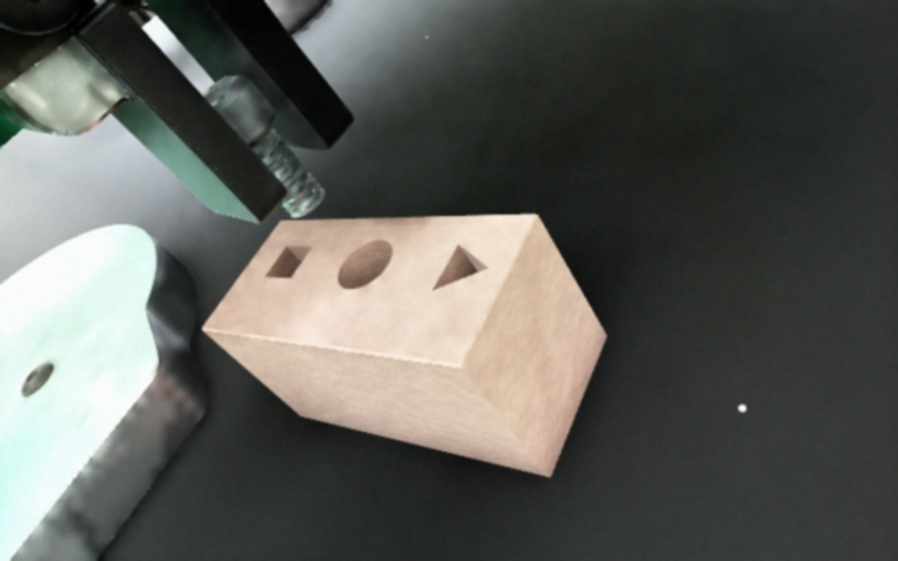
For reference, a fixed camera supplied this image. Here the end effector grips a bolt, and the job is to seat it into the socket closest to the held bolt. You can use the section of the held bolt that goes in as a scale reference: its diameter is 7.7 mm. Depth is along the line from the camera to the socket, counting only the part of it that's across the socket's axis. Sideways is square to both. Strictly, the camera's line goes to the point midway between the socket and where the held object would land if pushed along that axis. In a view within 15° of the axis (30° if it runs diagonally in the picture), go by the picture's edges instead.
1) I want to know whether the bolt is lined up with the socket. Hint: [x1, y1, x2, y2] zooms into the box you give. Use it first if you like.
[160, 70, 530, 440]
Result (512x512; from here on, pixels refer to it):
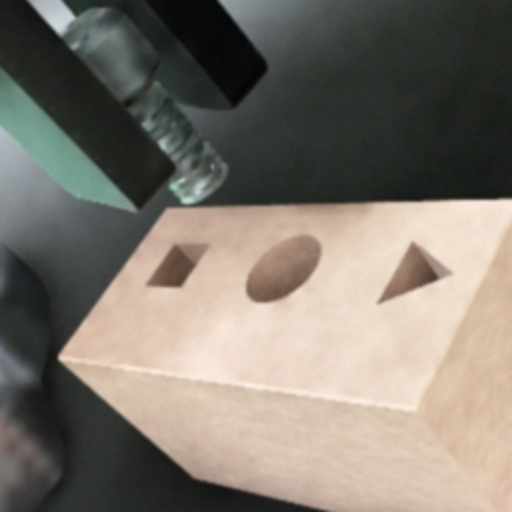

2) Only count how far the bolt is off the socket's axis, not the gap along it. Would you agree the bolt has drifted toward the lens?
Yes

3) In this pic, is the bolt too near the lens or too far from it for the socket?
Too near

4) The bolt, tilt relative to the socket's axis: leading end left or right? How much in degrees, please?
0°

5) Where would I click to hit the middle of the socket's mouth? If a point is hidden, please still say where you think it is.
(283, 268)

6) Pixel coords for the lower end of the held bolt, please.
(203, 183)

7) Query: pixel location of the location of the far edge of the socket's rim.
(268, 250)

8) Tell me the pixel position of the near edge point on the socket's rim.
(299, 287)

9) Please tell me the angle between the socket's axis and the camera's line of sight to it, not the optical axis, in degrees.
58°

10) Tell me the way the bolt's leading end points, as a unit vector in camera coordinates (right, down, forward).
[0.49, 0.65, 0.59]

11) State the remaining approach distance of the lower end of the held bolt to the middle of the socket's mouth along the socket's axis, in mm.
20 mm

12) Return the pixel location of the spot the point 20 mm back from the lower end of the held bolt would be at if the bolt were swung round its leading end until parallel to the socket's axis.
(104, 65)

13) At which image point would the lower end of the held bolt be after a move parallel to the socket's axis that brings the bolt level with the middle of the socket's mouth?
(285, 280)

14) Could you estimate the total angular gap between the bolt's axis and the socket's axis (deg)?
2°

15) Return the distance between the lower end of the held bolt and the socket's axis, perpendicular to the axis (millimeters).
3 mm
